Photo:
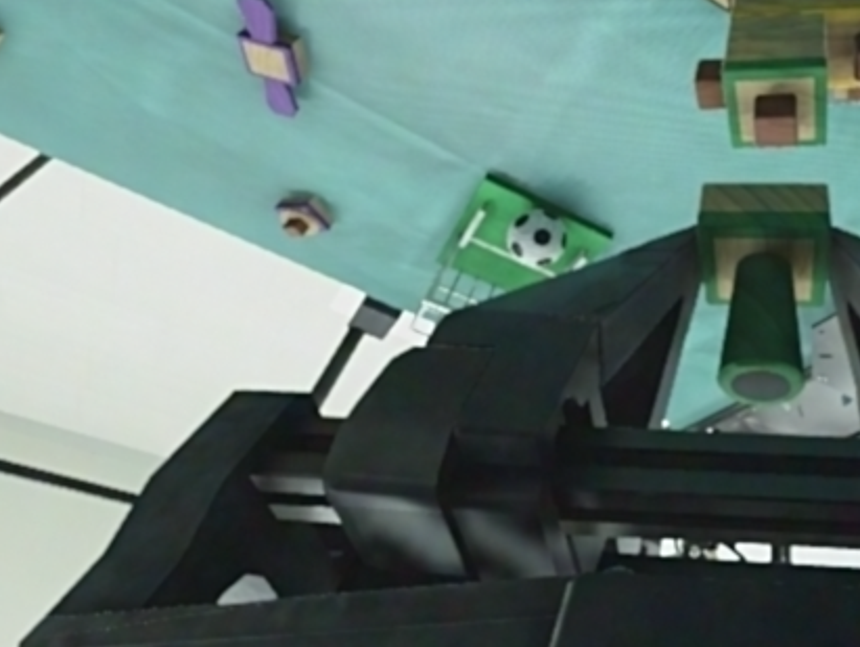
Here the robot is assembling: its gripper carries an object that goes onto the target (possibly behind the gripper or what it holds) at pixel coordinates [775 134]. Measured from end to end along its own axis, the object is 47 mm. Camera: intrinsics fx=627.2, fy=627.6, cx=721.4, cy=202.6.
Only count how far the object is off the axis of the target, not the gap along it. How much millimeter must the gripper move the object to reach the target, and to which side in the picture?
1.6 mm to the right
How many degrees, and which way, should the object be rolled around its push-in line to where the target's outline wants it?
3.4° counterclockwise.
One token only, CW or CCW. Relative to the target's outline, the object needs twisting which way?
CCW
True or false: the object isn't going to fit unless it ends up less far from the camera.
True
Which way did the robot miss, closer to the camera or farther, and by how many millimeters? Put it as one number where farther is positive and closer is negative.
+1.9 mm
